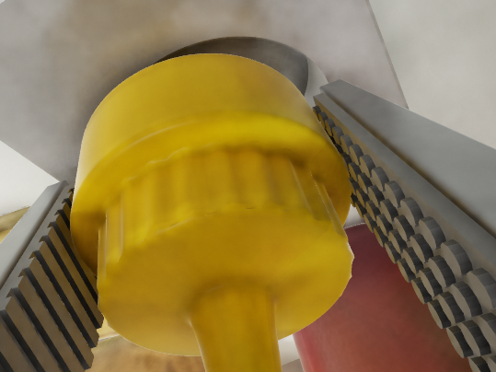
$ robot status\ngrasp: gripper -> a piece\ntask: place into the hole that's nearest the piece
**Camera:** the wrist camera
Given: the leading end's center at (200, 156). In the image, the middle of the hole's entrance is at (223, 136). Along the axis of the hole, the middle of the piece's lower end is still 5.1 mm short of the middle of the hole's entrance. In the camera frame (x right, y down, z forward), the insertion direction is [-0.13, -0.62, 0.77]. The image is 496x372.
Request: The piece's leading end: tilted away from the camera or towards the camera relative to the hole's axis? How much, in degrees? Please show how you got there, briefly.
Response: If it were straight, the piece would be seen about 46° from end-on
It's seen about 43° from end-on
Its back end leans 46 - 43 = 3° towards the camera, so its leading end points away from the camera
Final answer: away, 3 degrees
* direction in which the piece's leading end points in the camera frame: [-0.12, -0.57, 0.82]
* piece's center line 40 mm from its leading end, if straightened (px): (239, 341)
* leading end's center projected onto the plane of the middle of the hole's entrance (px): (197, 141)
